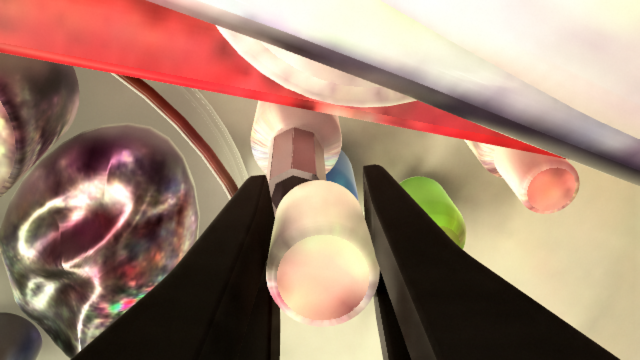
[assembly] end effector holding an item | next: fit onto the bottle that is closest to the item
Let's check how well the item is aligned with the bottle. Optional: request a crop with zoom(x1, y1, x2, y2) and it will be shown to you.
zoom(190, 70, 480, 360)
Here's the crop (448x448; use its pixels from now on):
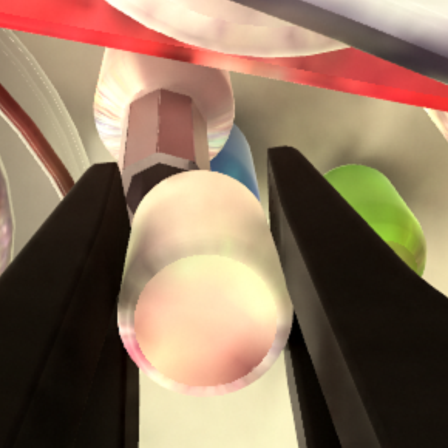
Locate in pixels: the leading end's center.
[199, 233]
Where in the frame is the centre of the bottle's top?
[162, 197]
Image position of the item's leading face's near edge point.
[198, 167]
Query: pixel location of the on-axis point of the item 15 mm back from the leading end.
[202, 278]
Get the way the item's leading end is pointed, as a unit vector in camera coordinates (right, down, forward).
[-0.02, -0.25, 0.97]
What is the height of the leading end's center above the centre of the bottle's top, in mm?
5.8
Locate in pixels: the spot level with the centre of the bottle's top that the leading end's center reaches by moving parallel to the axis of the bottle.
[198, 210]
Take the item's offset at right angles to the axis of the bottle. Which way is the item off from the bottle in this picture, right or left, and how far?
Right, 4.5 mm
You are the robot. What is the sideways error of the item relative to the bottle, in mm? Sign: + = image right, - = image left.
+4.5 mm
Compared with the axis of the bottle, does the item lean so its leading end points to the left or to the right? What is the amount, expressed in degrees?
0.3° right
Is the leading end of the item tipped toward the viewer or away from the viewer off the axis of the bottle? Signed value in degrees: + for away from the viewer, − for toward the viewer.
+11.4
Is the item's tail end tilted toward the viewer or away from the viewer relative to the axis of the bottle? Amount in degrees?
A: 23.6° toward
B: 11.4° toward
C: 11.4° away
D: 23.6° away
B
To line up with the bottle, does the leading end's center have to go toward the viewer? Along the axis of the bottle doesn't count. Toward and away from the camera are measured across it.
Yes
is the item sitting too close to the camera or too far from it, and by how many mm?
too far from the camera, 2.1 mm
